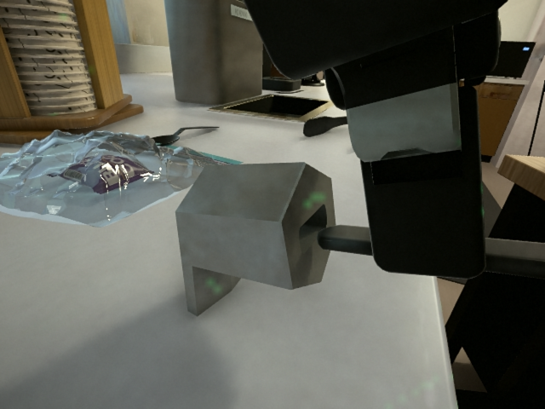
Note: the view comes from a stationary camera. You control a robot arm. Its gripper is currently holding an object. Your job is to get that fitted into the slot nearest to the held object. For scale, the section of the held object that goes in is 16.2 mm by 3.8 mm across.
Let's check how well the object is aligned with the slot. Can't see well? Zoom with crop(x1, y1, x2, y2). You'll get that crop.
crop(215, 79, 545, 409)
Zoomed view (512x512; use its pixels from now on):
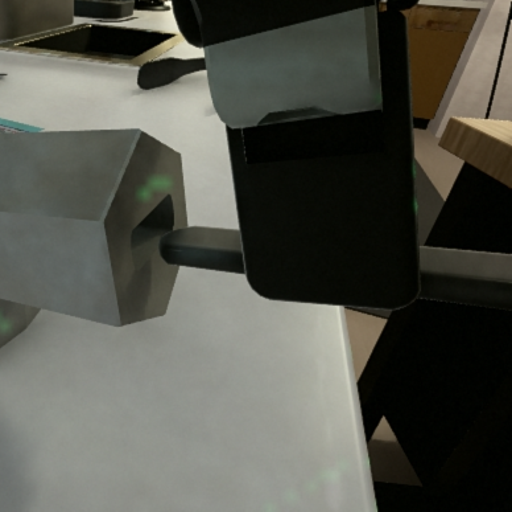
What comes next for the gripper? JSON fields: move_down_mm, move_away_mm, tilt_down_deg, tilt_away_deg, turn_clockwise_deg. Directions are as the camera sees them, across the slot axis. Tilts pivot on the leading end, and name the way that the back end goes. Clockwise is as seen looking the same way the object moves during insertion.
{"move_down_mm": -2.1, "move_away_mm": 0.8, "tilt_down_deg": 0, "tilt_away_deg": 0, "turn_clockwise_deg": -11}
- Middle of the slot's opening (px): (154, 230)
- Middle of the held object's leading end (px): (162, 241)
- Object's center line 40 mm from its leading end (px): (408, 268)
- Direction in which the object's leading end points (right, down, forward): [-0.84, -0.04, 0.54]
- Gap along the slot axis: 2.2 mm
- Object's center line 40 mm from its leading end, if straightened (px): (407, 270)
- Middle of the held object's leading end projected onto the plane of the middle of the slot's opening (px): (152, 240)
